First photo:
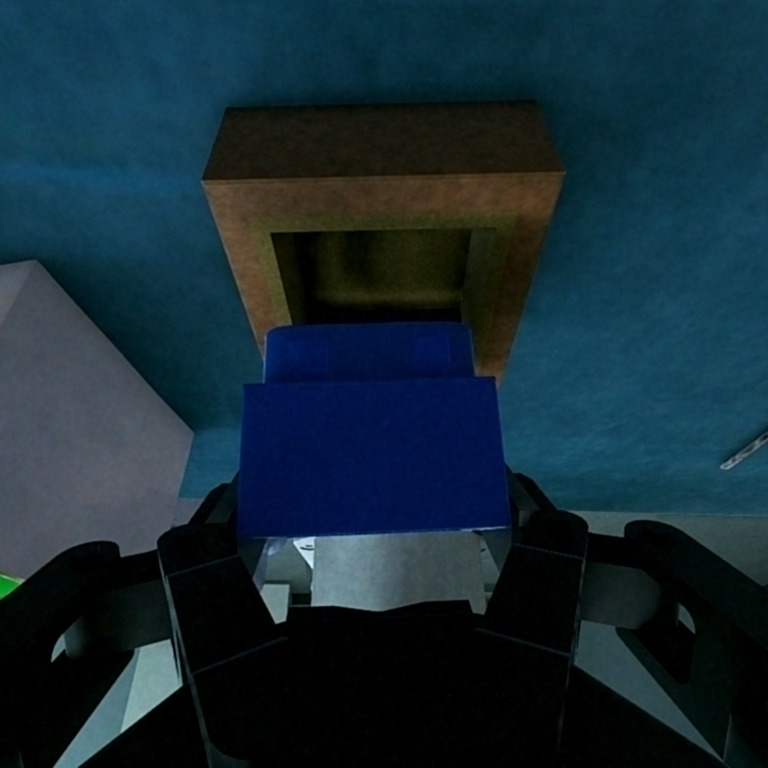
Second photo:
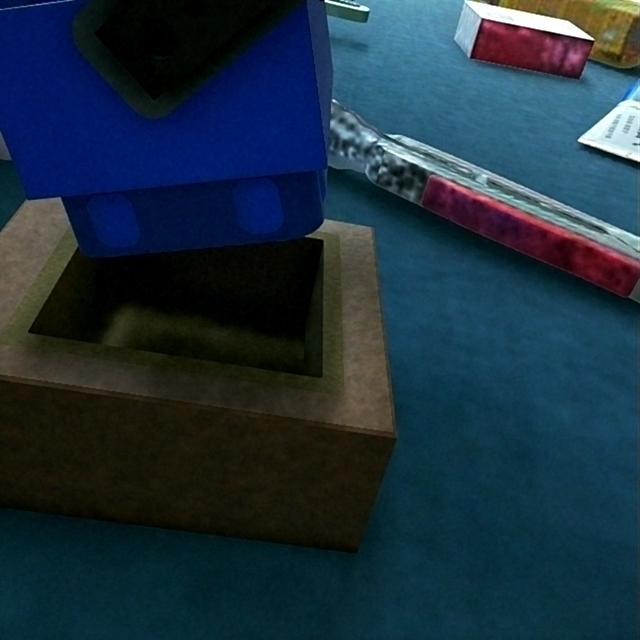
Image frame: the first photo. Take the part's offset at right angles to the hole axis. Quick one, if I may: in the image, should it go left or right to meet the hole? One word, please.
right

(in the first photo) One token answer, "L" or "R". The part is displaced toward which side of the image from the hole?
L

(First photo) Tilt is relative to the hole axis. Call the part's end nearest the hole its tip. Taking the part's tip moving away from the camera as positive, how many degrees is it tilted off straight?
-18.1°

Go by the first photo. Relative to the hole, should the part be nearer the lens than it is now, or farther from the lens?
Farther

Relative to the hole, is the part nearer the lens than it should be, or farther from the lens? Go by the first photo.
Nearer
